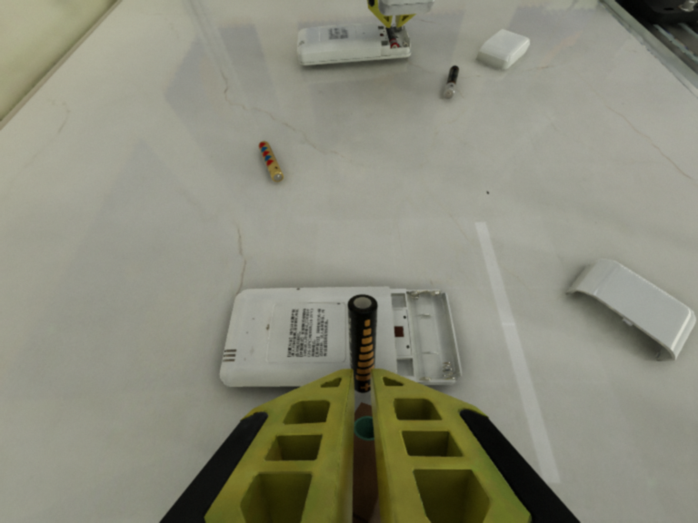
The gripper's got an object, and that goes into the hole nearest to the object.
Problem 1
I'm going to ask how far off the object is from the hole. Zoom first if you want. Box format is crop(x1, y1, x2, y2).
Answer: crop(300, 280, 500, 480)
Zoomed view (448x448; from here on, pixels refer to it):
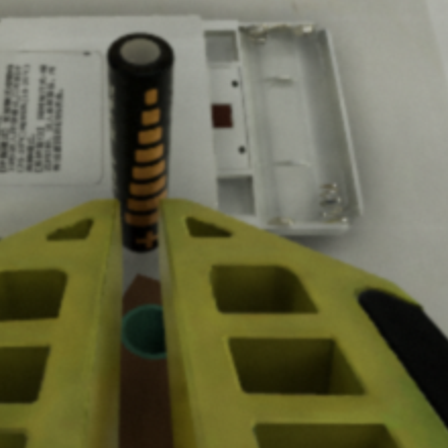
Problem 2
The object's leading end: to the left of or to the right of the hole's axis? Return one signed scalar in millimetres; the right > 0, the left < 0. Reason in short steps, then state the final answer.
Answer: Leading end at (140, 232), hole at (152, 330)
Gap along the axis ≈ 20.6 mm
Pushed straight in, it lands at (142, 330)
Its miss has a component of 10.8 px to the left
Scale that way ≈ 5.13 px/mm
Offset = 10.8 / 5.13 = 2.1 mm
=> -2.1
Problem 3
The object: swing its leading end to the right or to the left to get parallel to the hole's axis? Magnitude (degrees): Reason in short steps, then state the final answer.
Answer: Leading end at (140, 232)
30 mm back along its center line: (140, 120)
If it were straight, that would be at (137, 81)
The difference has a component of 2.7 px to the right
At about 5.75 px/mm, that's 2.7 / 5.75 = 0.5 mm
Its back end leans asin(0.5 / 30) = 1° that way, so its leading end points to the left
=> 1° right
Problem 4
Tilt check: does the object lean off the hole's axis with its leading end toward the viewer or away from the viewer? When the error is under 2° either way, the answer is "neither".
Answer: away
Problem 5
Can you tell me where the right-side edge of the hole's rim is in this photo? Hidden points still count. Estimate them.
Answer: (181, 330)
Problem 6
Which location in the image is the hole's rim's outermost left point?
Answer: (124, 329)
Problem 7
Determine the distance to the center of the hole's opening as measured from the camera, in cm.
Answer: 12.8 cm
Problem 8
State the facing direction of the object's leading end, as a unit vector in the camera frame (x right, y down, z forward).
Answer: [0.03, 0.87, 0.50]
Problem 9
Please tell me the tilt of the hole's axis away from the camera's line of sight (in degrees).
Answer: 49
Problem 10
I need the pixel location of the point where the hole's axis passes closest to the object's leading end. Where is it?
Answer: (151, 232)
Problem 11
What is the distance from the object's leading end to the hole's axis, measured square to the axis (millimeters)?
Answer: 2.1
